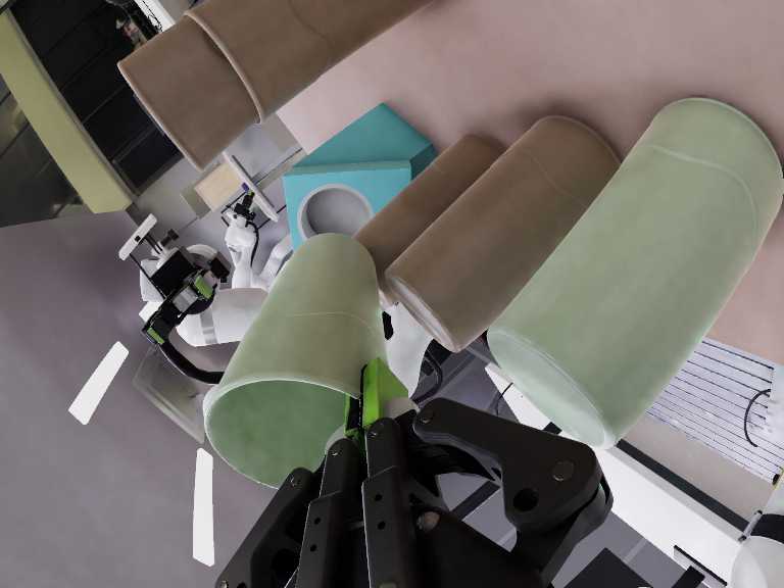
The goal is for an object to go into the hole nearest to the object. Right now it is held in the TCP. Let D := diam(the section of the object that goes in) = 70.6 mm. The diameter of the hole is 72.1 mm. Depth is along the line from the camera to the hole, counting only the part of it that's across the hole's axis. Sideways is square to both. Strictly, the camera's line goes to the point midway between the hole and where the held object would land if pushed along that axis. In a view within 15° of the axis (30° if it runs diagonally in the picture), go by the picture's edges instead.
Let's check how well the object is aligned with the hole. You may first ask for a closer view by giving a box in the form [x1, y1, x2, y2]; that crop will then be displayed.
[70, 100, 540, 570]
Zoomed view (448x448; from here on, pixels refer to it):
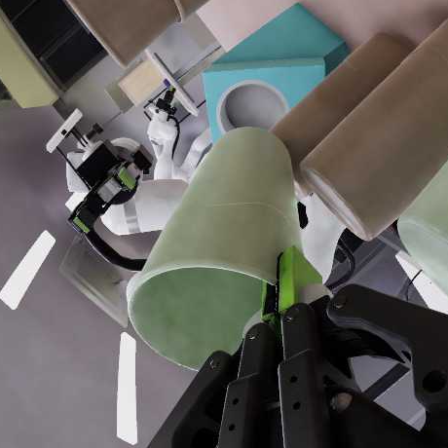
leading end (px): [249, 164]
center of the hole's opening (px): [252, 116]
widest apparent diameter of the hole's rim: 66 px
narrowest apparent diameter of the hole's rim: 62 px
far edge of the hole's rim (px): [243, 144]
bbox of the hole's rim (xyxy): [220, 83, 285, 146]
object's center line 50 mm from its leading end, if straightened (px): [240, 196]
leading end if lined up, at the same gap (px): [235, 163]
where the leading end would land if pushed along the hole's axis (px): [263, 116]

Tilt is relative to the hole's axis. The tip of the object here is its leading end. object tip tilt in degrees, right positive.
-2

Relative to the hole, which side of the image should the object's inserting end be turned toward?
Right

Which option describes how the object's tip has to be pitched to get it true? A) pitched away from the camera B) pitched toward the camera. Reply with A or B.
A
